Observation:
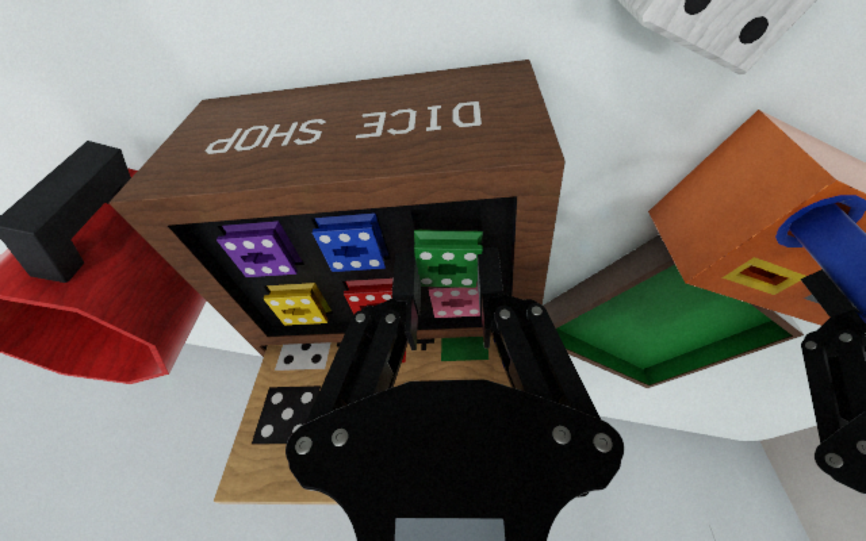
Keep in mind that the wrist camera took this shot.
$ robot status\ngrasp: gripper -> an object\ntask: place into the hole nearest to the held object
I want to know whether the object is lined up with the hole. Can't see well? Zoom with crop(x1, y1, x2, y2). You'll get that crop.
crop(380, 170, 520, 310)
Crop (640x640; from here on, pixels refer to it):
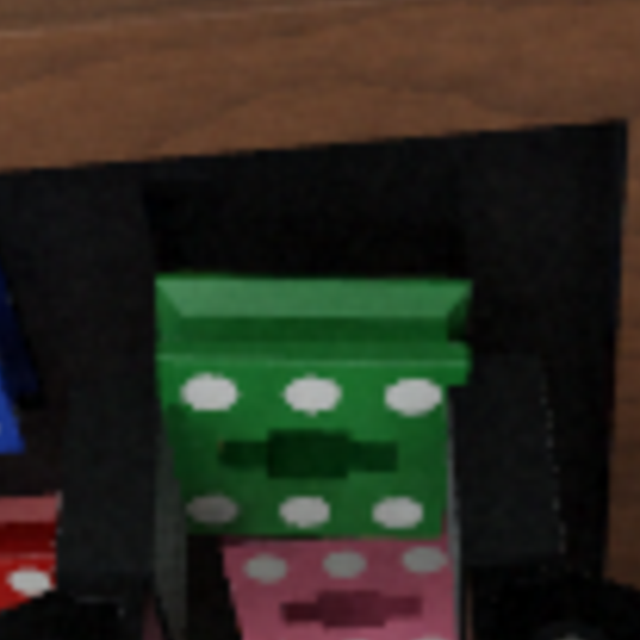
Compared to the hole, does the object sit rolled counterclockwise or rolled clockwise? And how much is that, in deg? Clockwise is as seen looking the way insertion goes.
8 degrees clockwise
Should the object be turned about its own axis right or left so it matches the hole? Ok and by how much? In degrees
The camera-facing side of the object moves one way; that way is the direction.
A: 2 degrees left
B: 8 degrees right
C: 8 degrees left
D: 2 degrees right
C
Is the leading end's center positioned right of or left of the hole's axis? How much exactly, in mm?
0.5 mm left
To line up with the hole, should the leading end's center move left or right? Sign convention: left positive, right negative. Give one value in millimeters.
-0.5
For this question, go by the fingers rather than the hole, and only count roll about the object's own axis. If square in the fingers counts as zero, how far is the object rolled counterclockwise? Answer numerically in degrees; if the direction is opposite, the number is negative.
-6
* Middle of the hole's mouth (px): (313, 286)
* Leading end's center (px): (308, 357)
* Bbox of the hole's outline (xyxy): [137, 155, 470, 398]
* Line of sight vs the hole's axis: 44 degrees
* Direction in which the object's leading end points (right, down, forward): [0.02, -0.80, 0.60]
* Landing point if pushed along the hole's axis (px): (308, 286)
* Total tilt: 4 degrees
